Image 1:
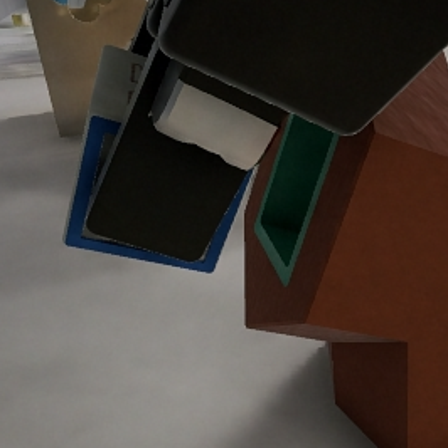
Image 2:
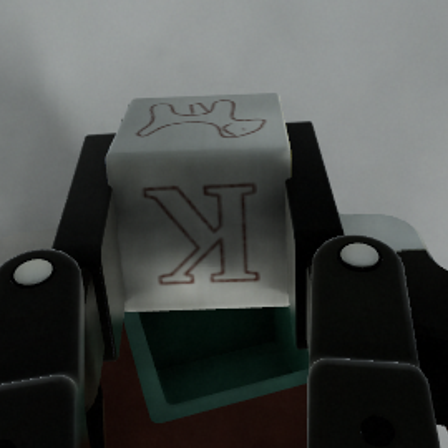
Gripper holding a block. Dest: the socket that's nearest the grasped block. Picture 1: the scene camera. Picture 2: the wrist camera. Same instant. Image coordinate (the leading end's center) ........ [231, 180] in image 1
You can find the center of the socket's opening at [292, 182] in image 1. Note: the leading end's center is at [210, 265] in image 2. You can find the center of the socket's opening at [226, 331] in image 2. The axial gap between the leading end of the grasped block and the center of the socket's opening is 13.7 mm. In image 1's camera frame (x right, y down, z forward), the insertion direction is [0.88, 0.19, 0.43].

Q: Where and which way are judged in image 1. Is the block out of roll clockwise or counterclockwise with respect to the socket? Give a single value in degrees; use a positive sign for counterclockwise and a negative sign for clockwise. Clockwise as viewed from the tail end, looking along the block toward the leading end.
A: -18

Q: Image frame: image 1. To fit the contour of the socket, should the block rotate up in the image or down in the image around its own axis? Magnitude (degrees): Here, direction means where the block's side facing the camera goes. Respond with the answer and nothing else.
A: 18° up

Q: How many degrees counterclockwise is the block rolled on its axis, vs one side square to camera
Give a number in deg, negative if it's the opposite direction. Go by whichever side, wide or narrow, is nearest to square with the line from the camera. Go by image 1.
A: -31

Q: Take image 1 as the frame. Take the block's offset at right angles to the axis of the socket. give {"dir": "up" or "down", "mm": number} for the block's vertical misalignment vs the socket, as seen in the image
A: {"dir": "down", "mm": 3.4}

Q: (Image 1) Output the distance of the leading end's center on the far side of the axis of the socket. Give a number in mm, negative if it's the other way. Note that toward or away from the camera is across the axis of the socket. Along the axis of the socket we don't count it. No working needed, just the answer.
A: -1.0

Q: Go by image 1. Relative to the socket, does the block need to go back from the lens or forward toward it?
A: Back from the lens, 1.0 mm.
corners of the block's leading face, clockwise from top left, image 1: [248, 88], [261, 159], [214, 277], [209, 196]
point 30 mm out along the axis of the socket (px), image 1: [158, 144]
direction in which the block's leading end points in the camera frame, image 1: [0.89, 0.18, 0.43]
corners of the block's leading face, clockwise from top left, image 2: [142, 229], [282, 224], [294, 309], [120, 315]
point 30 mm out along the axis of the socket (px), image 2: [219, 195]
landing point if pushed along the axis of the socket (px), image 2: [214, 324]
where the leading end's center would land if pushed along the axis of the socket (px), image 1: [290, 196]
